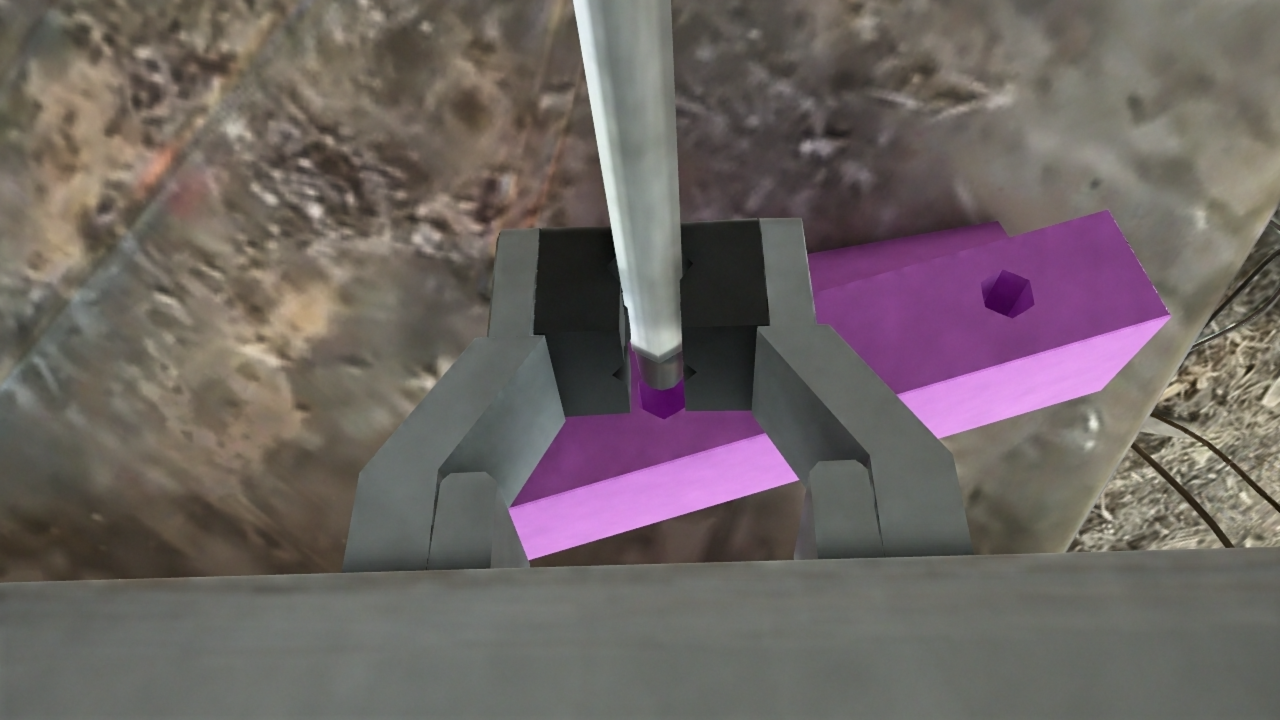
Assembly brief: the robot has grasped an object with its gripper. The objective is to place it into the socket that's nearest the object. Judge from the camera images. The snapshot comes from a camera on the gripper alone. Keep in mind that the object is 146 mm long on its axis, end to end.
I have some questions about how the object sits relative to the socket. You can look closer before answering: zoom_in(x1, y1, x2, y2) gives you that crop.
zoom_in(500, 240, 820, 560)
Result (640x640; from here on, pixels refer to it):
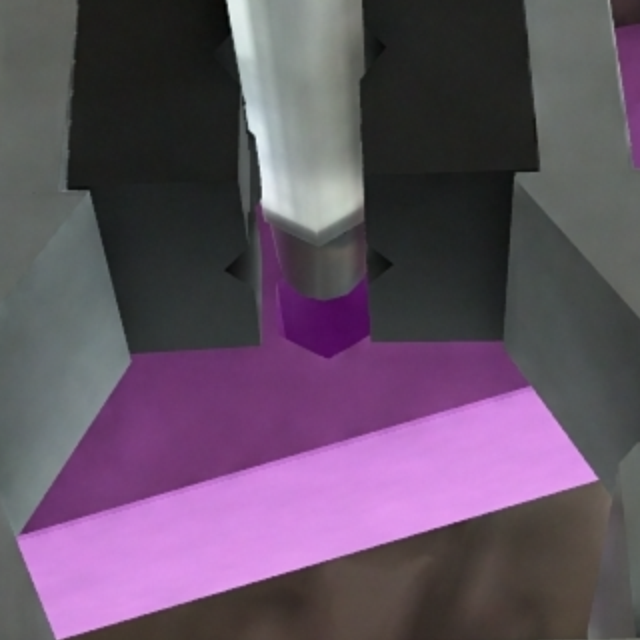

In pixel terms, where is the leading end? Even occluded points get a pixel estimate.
[324, 263]

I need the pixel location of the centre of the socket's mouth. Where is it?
[326, 305]

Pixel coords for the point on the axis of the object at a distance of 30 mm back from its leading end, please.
[304, 74]

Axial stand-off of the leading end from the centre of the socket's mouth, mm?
27 mm

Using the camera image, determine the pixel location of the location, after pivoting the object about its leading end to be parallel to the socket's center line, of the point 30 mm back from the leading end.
[304, 63]

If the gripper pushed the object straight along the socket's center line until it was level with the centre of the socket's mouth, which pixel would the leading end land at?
[336, 386]

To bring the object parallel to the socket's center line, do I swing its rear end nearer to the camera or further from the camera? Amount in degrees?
Further, 1°

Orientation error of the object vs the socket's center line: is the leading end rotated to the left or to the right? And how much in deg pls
0°

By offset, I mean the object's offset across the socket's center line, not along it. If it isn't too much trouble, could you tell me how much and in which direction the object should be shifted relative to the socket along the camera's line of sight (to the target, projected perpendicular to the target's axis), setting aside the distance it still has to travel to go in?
8 mm away from the camera

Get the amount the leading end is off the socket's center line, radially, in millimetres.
8 mm
